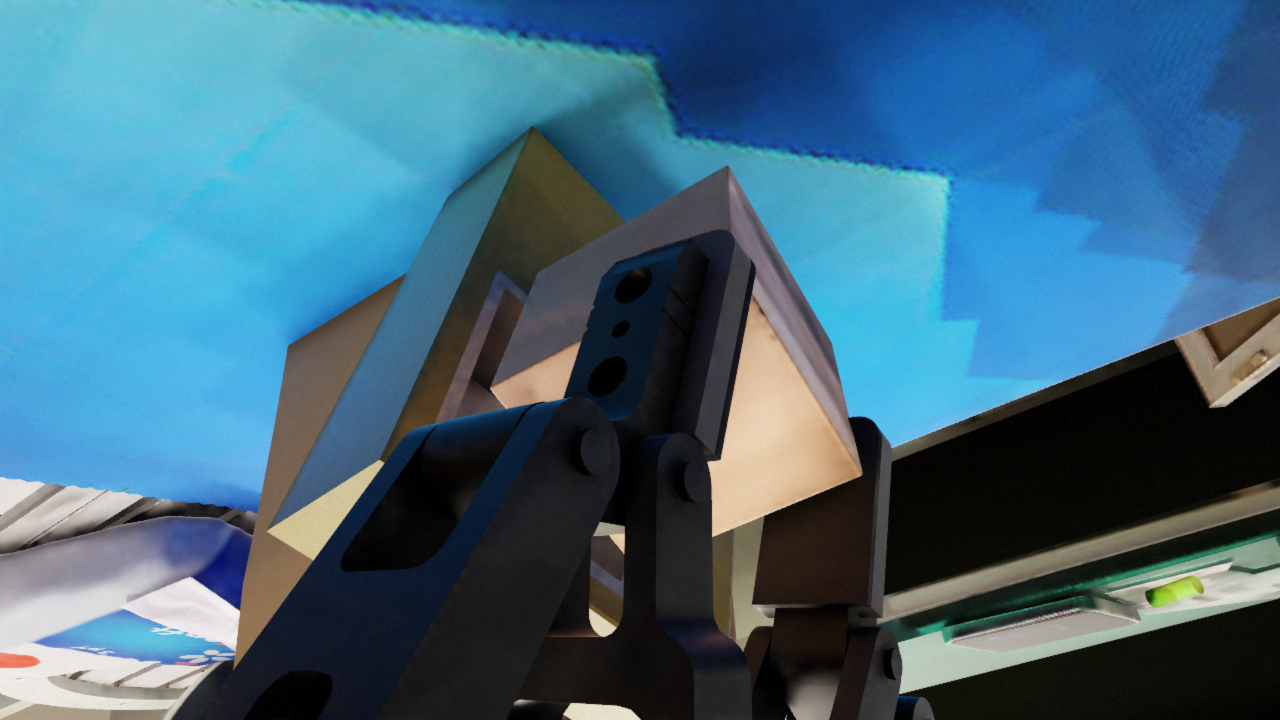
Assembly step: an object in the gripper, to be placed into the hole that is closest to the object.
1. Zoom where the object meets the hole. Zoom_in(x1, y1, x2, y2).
zoom_in(170, 20, 870, 720)
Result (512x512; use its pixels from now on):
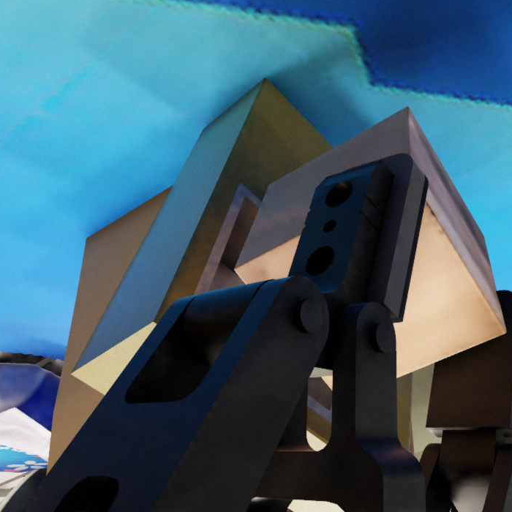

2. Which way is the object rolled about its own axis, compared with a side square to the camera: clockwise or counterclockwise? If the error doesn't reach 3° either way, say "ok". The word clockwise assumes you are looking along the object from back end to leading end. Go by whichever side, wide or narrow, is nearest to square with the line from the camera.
Counterclockwise

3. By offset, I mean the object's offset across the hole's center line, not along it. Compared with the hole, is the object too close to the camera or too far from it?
Too close

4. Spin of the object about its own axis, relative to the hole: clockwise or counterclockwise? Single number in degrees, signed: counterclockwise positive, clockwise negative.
-7

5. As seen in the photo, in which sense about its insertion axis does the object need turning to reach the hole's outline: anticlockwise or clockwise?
anticlockwise

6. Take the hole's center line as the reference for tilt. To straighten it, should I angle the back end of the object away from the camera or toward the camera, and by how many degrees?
Toward the camera, 12 degrees

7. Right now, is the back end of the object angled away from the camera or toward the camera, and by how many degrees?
Away from the camera, 12 degrees

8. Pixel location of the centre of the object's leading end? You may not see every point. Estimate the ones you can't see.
(302, 286)

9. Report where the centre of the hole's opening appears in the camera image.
(286, 299)

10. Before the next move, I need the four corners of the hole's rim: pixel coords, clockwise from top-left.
(245, 195), (349, 288), (330, 411), (199, 313)

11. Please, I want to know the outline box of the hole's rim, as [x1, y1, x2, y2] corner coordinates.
[199, 195, 349, 411]

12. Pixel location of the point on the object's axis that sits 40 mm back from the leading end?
(425, 226)

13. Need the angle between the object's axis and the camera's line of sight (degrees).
66°

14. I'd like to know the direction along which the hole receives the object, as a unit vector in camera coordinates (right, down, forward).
[-0.75, 0.43, 0.51]

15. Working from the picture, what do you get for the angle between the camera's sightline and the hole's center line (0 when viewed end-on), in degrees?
53°

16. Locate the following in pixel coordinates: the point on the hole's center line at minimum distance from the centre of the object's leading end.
(316, 282)

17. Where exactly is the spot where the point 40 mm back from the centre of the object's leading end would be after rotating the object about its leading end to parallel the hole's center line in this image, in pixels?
(413, 223)

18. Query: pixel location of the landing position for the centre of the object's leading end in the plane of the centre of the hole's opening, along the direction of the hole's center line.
(272, 303)

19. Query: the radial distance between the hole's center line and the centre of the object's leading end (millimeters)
7.2 mm
